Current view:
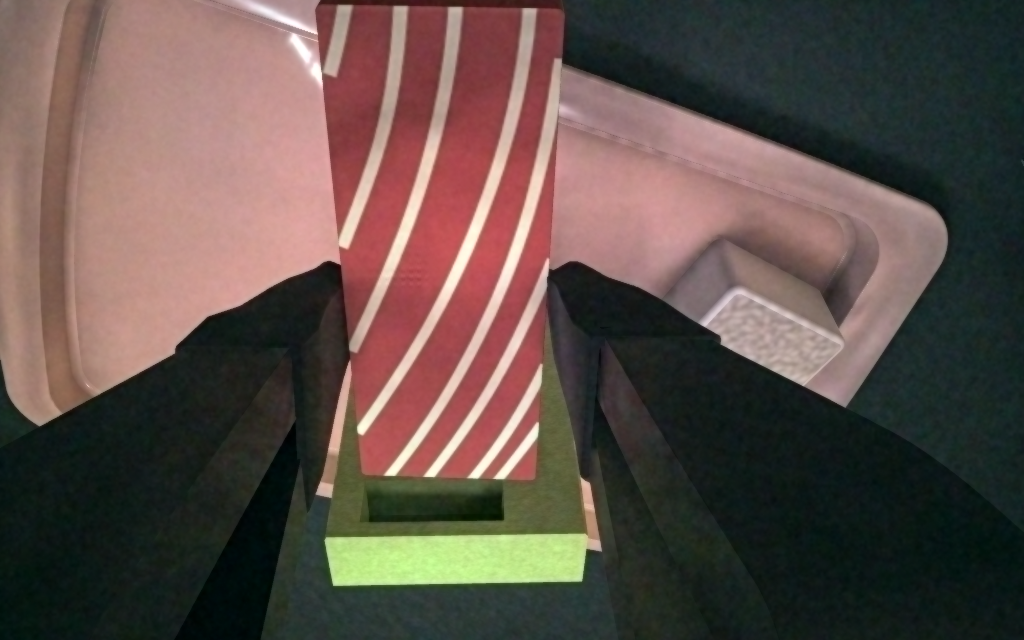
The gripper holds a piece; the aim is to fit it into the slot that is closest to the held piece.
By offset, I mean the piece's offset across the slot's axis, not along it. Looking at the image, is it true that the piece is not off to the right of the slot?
No
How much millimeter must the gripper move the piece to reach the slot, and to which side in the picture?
3 mm to the left
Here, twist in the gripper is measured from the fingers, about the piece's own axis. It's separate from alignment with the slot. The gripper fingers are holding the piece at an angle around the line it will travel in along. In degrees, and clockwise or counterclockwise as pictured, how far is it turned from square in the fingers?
2 degrees, clockwise
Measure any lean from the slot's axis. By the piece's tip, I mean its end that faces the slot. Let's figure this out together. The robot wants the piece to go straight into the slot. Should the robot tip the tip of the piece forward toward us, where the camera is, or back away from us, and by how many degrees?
Back away from us, 3 degrees.
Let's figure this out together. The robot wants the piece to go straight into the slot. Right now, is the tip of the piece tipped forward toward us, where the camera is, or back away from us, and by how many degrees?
Forward toward us, 3 degrees.
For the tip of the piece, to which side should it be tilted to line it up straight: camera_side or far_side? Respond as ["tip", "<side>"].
["tip", "far_side"]
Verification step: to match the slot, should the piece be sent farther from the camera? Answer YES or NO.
YES
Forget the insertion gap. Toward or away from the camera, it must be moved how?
Away from the camera
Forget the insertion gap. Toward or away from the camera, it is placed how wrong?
Too much toward the camera
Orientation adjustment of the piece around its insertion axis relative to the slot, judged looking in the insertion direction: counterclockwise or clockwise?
counterclockwise
